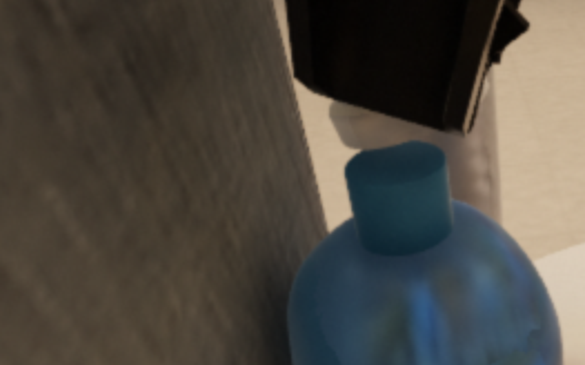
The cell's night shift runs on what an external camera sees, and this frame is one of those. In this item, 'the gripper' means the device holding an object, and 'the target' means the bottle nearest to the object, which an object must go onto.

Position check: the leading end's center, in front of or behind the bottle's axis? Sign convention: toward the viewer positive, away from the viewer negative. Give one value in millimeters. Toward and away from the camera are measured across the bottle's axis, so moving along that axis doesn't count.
-9

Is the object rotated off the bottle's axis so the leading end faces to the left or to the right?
Right

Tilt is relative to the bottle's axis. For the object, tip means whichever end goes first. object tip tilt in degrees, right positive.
15
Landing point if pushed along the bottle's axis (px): (419, 133)
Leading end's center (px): (416, 113)

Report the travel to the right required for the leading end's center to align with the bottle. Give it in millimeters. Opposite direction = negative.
-4

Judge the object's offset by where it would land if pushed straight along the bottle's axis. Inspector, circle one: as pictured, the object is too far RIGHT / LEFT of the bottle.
Right
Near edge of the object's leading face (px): (420, 138)
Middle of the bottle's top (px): (395, 160)
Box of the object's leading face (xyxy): [343, 80, 489, 151]

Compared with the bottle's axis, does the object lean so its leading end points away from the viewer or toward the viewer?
Toward
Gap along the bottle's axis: 4 mm
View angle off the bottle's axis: 64°
